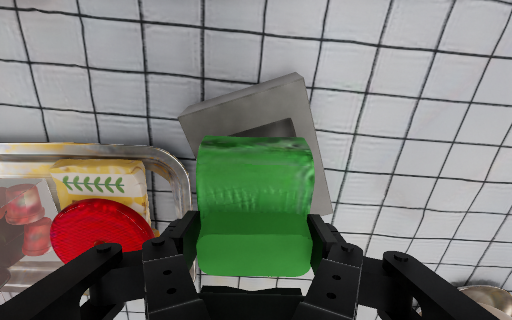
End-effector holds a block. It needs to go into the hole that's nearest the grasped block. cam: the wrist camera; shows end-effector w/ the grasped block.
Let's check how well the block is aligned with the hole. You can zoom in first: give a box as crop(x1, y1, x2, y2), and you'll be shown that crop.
crop(110, 10, 360, 260)
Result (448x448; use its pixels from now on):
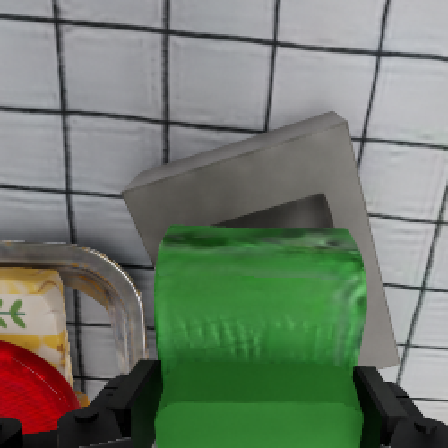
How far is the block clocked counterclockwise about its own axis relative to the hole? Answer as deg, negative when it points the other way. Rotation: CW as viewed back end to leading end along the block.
-18.3
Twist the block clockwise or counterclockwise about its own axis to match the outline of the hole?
Counterclockwise
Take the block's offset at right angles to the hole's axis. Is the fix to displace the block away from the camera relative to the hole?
Yes
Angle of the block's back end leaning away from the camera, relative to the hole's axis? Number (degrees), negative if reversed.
-0.9
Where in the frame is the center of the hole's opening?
(270, 280)
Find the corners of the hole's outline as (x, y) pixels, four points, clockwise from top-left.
(174, 236), (325, 191), (358, 321), (224, 357)
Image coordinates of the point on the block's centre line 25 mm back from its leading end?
(256, 339)
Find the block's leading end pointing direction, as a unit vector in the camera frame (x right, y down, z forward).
[0.00, -0.40, 0.92]
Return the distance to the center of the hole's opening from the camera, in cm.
21.2 cm
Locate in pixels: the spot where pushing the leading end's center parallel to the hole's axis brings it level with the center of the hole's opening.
(256, 267)
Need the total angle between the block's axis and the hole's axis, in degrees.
1.1
